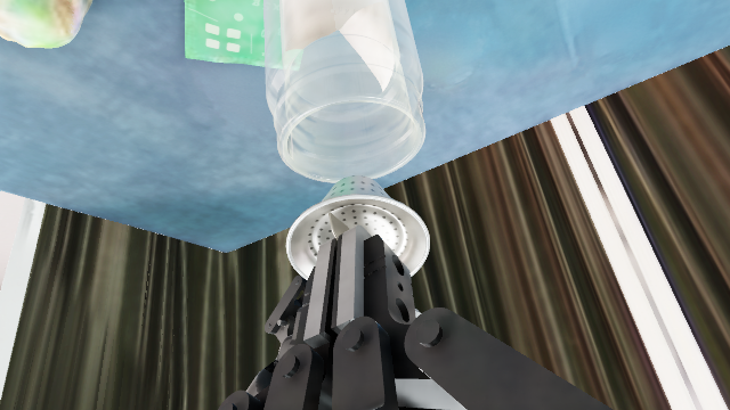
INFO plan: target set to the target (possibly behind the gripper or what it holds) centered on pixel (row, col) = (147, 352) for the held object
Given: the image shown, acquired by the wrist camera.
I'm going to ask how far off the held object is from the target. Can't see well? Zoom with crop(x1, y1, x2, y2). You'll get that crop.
crop(230, 0, 490, 260)
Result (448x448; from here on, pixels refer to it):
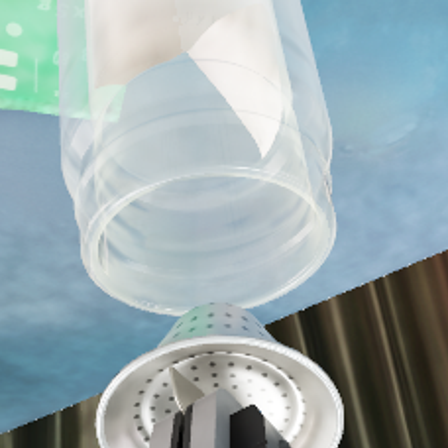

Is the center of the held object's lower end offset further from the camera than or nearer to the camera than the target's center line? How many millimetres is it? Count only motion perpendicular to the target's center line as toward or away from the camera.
7.4 mm further

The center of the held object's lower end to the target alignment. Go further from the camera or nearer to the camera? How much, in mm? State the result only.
7.4 mm nearer

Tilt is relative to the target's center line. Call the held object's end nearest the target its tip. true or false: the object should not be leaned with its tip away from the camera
true

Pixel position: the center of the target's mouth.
x=211, y=254

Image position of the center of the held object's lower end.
x=217, y=339

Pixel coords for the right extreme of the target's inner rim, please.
x=322, y=239

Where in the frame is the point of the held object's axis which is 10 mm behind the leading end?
x=218, y=370

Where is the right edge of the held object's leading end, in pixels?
x=265, y=334

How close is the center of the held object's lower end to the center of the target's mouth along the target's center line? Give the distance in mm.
17.2 mm

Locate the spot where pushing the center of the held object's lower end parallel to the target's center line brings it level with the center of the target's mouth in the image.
x=208, y=273

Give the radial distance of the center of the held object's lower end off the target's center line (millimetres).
7.4
